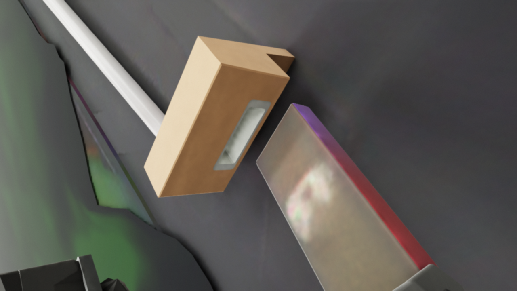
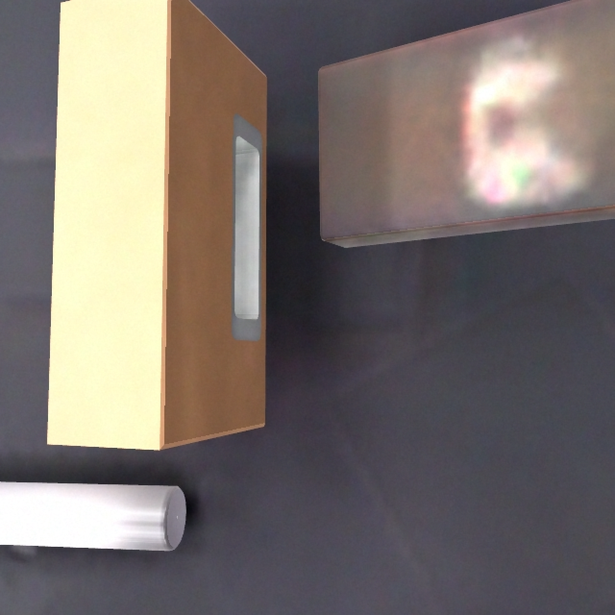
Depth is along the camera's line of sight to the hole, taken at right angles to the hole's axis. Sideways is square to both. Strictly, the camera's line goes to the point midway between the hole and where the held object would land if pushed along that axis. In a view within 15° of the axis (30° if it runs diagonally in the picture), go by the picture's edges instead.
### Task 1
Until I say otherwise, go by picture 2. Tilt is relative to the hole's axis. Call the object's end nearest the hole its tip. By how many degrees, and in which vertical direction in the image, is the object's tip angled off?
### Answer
3° down

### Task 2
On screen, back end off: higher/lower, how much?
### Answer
Higher, 3°

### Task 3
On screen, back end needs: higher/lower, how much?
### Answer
Lower, 3°

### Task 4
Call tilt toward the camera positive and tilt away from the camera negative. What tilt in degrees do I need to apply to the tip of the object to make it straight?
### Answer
+10°

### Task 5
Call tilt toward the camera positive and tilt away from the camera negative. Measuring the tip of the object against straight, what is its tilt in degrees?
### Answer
-10°

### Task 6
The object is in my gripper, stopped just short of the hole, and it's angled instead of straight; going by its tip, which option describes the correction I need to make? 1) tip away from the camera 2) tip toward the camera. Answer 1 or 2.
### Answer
2

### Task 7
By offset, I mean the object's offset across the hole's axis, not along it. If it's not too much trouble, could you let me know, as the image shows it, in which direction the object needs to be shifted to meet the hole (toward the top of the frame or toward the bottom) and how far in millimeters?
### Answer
Toward the bottom of the frame, 18.2 mm

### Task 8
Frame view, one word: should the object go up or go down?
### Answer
down

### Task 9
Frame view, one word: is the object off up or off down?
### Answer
up

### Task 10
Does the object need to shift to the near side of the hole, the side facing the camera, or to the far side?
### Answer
near
